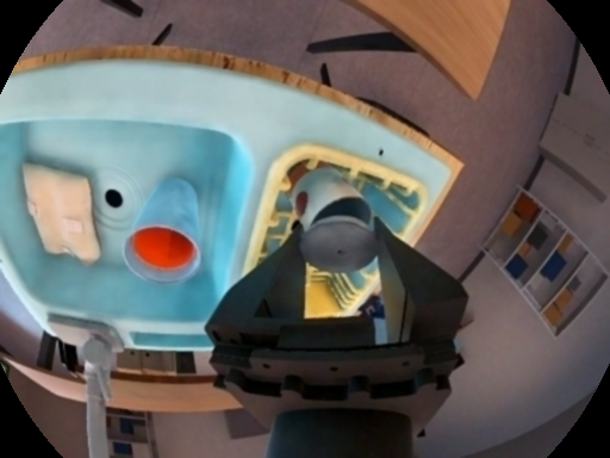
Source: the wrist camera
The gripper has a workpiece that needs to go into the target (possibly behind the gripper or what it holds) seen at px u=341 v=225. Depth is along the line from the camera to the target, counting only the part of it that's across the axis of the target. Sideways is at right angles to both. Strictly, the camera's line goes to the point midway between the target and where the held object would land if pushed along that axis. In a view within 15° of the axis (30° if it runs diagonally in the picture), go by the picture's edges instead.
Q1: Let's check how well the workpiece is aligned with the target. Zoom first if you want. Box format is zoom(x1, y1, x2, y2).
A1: zoom(250, 140, 400, 290)
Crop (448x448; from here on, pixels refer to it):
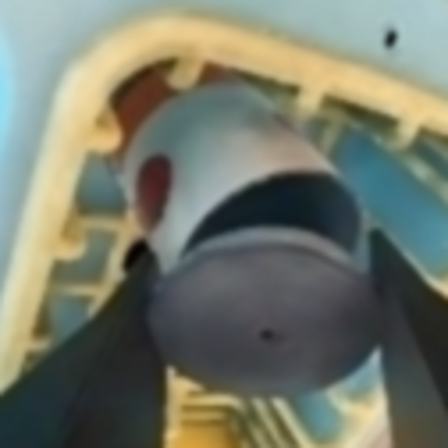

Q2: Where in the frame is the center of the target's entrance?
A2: (273, 256)

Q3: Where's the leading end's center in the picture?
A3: (266, 304)

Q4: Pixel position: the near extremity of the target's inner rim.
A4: (233, 194)

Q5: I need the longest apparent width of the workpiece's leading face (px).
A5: 207 px

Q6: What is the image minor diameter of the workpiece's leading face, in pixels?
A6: 142 px

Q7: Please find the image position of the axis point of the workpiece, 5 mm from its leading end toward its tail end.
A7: (266, 323)

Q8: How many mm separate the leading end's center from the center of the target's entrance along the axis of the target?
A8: 11.7 mm

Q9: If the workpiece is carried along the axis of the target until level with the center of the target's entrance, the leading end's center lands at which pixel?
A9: (242, 268)

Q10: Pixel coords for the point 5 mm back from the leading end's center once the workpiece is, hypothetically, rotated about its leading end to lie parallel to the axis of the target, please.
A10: (277, 321)

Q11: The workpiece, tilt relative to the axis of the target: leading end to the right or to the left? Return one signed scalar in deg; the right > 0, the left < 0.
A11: 22.1
